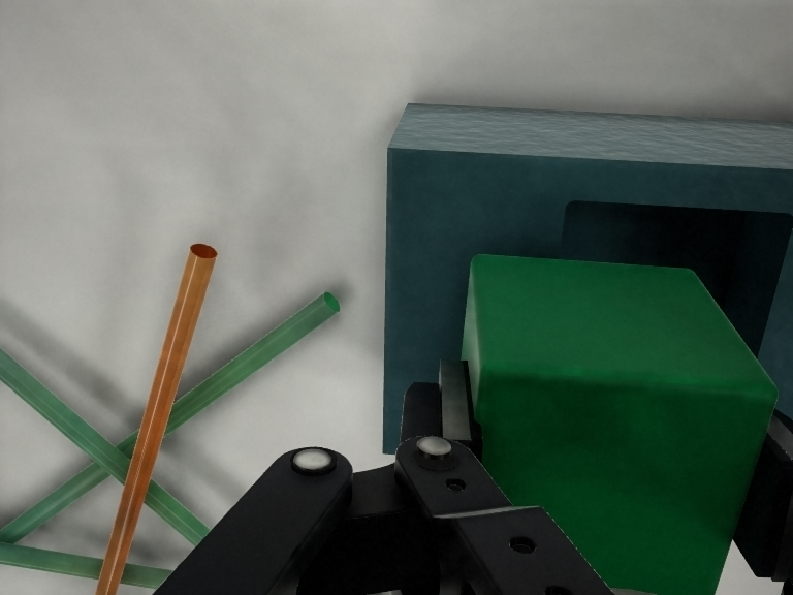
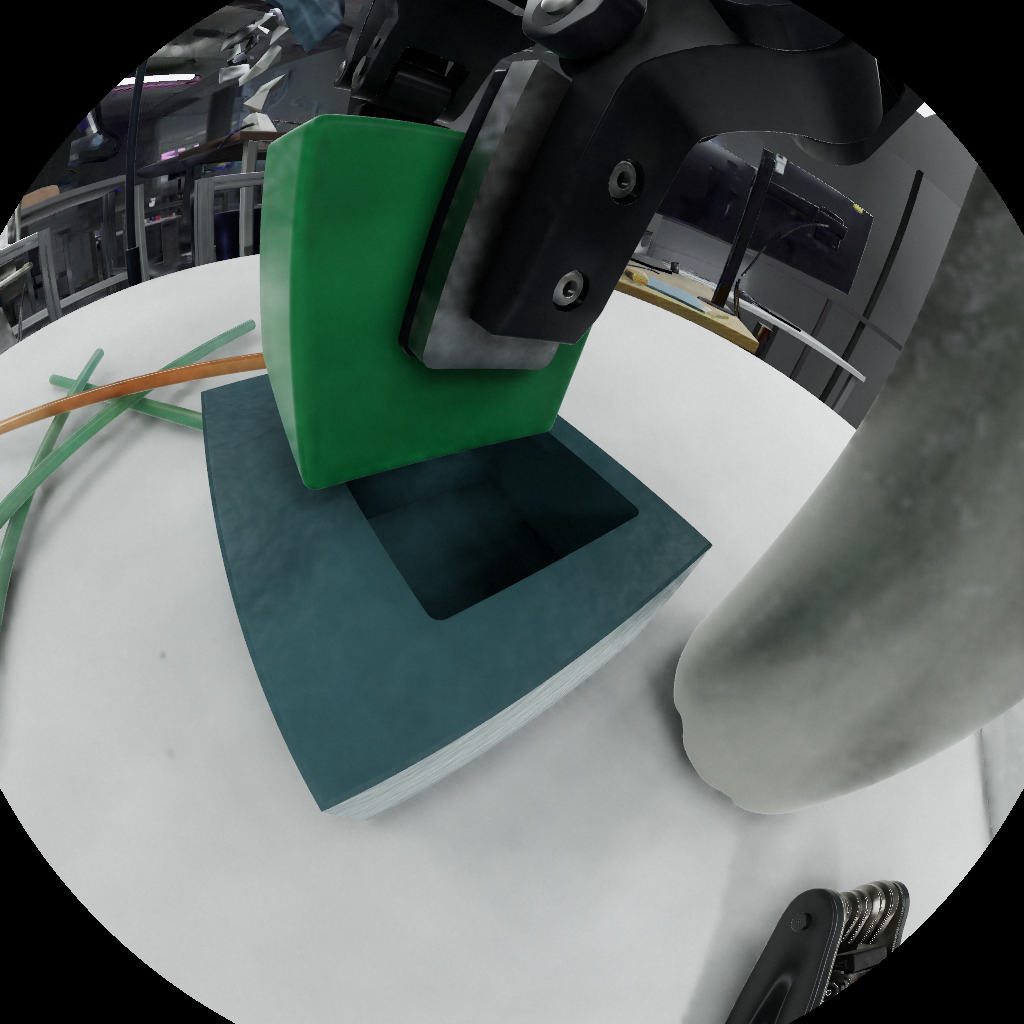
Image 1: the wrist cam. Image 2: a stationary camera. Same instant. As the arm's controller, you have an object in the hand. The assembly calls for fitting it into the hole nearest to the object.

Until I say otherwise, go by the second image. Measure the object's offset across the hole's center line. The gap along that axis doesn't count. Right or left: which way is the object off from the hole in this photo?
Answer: It's off to the left.
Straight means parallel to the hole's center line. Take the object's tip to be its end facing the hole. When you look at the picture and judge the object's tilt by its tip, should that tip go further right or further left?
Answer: The tip should go further right.
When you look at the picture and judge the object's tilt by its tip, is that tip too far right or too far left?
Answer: The tip is too far left.
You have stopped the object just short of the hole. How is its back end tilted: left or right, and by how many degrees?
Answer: Right, 2.8°
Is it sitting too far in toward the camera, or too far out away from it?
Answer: Too far out away from it
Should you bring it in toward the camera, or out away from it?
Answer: In toward the camera
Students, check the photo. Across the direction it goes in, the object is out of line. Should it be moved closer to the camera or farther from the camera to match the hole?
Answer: Closer
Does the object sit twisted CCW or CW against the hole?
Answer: It sits twisted 1.7° CW.
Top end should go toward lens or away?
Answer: away
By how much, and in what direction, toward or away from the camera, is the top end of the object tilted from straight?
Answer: 2.6° toward the camera
